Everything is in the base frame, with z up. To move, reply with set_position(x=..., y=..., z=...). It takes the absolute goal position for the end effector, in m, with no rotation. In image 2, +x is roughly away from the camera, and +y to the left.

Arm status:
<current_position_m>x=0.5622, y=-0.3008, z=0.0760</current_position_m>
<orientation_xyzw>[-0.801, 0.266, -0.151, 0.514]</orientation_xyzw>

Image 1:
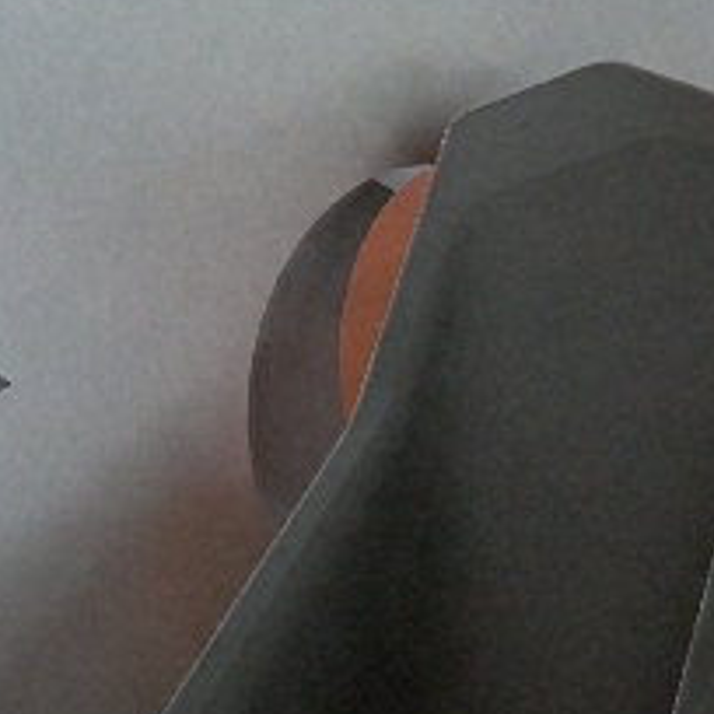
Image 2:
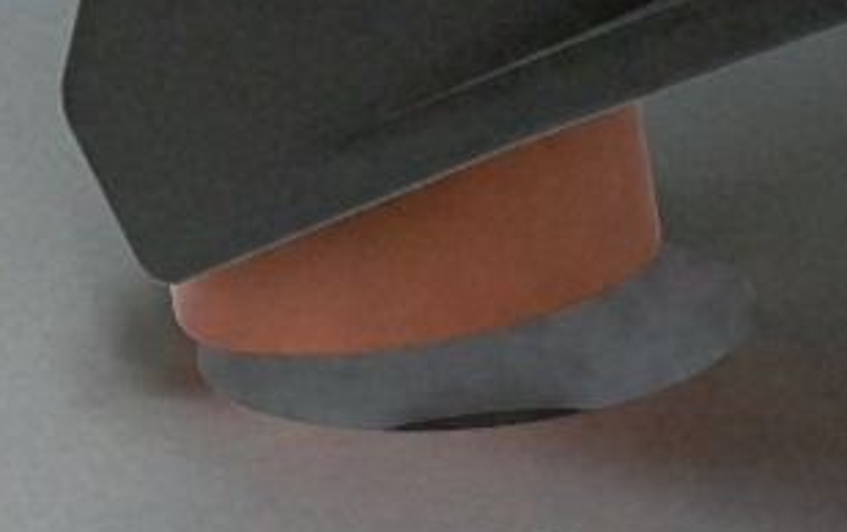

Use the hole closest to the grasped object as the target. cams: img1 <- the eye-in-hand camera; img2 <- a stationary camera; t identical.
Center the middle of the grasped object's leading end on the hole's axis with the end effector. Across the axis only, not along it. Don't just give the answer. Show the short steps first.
Now at x=0.5622, y=-0.3008, z=0.0760
Move by x=-0.0016, y=-0.0027, z=0.0000
x: 0.5622 - 0.0016 = 0.5606
y: -0.3008 - 0.0027 = -0.3035
z: 0.0760 + 0.0000 = 0.0760
=> set_position(x=0.5606, y=-0.3035, z=0.0760)
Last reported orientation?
[-0.801, 0.266, -0.151, 0.514]
